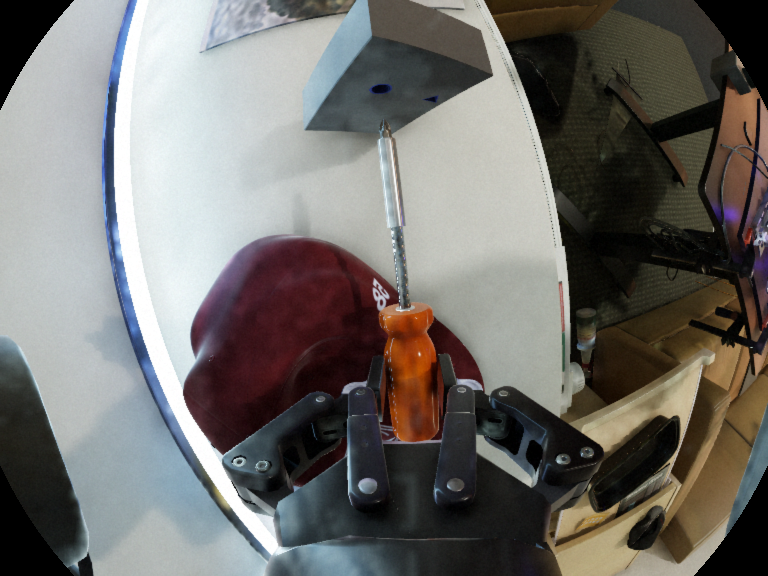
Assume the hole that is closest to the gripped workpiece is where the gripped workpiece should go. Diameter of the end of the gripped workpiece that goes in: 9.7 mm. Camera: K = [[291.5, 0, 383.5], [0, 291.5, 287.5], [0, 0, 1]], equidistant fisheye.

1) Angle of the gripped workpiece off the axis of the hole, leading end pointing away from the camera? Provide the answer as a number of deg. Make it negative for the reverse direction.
-1

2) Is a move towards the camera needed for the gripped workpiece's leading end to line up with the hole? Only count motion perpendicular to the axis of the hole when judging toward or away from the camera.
Yes

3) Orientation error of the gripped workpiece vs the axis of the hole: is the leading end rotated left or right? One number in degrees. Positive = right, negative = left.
-1

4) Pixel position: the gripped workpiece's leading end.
(383, 119)

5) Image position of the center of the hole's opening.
(381, 89)

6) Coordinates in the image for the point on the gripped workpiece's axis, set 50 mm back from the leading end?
(394, 208)

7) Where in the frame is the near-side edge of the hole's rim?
(380, 84)

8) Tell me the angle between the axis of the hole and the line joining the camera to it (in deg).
61°

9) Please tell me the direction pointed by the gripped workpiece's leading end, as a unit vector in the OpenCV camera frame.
[-0.11, -0.98, -0.18]

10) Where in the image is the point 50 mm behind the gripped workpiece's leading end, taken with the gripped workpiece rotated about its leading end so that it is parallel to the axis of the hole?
(393, 208)

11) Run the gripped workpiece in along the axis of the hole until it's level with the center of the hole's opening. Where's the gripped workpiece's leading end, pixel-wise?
(380, 91)
